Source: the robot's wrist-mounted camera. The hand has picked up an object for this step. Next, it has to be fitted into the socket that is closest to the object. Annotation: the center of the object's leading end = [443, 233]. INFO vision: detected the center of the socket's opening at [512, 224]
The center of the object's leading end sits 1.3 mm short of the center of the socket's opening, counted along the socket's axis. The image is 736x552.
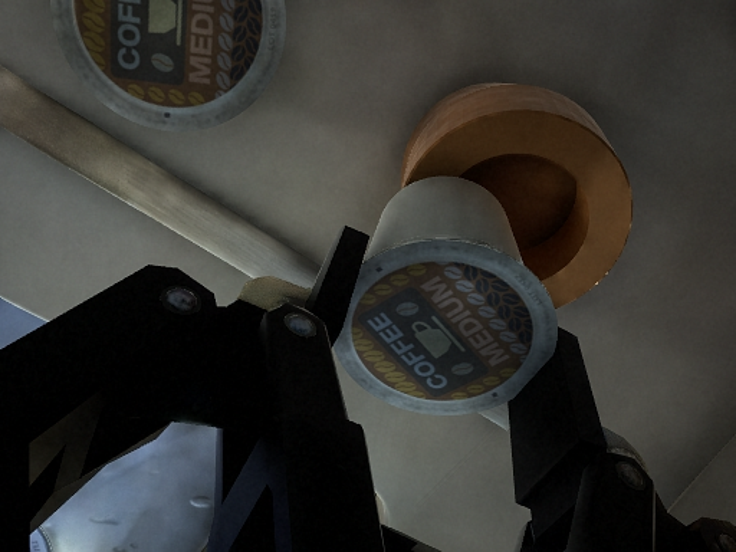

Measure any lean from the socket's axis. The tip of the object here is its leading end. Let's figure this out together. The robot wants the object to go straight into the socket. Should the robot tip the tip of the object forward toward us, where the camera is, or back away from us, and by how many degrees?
Back away from us, 3.6 degrees.
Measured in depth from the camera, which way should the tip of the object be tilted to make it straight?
Away from the camera
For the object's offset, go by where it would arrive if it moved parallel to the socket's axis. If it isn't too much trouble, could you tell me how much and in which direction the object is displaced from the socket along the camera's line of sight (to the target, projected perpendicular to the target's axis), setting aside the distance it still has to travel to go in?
1 mm away from the camera
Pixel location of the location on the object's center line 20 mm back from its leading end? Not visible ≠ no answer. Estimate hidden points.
[442, 273]
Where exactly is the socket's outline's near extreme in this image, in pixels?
[510, 153]
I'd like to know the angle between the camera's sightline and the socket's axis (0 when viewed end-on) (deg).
26.8
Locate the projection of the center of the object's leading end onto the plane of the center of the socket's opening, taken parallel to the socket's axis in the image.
[443, 231]
